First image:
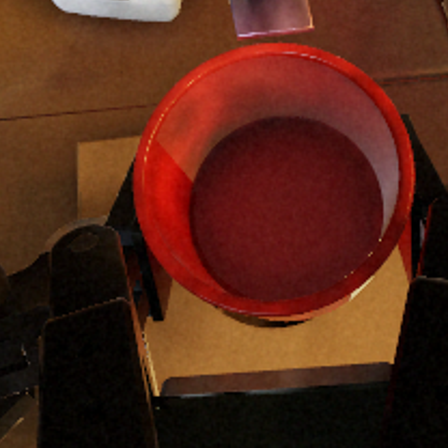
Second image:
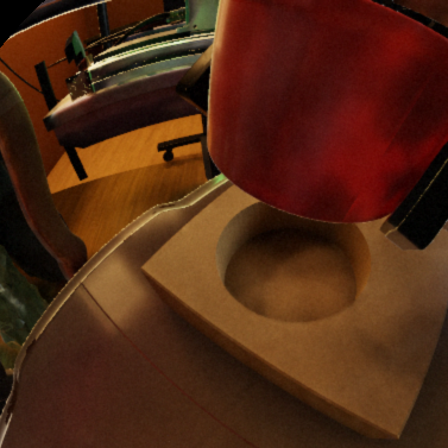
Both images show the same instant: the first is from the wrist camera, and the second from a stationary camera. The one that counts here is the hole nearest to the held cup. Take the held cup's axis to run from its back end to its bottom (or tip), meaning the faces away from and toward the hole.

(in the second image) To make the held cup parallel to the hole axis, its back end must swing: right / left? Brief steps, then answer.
Bottom at x=313, y=146
30 mm back along its center line: x=359, y=31
If it were straight, that would be at x=331, y=23
The difference has a component of 28.3 px right
At about 5.45 px/mm, that's 28.3 / 5.45 = 5.2 mm
Its back end leans asin(5.2 / 30) = 10° that way, so its bottom points left
Answer: Left
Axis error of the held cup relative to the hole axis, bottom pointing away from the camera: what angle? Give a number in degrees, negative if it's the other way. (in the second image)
2
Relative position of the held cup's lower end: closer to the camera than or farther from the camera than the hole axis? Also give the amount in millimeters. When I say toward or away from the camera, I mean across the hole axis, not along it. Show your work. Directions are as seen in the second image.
The second image: bottom at x=313, y=146, hole at x=294, y=248
The first image: bottom at x=284, y=209, hole at x=270, y=233
Let g be the gap along the axis, d the offset away from the second image's camera, and s the offset to the right in the second image
s ≈ 1.3 mm
In the second image it looks 25.2 mm out along the axis: 0.62 g + 0.78 d - 0.01 s = 25.2
In the first image it looks 6.2 mm out along the axis: 0.25 g - 0.62 d - 0.74 s = 6.2
Solving: g = 36.6 mm, d = 3.2 mm
Answer: 3.2 mm farther
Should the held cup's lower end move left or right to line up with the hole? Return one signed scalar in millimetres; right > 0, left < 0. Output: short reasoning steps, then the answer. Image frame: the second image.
Bottom at x=313, y=146, hole at x=294, y=248
Gap along the axis ≈ 36.3 mm
Pushed straight in, it lands at x=299, y=241
Its miss has a component of 4.0 px right
Scale that way ≈ 2.99 px/mm
Offset = 4.0 / 2.99 = 1.3 mm
Answer: -1.3
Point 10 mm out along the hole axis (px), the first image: x=273, y=224
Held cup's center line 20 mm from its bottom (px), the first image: x=277, y=188
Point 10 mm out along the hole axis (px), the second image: x=297, y=227
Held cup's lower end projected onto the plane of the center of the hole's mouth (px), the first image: x=273, y=245
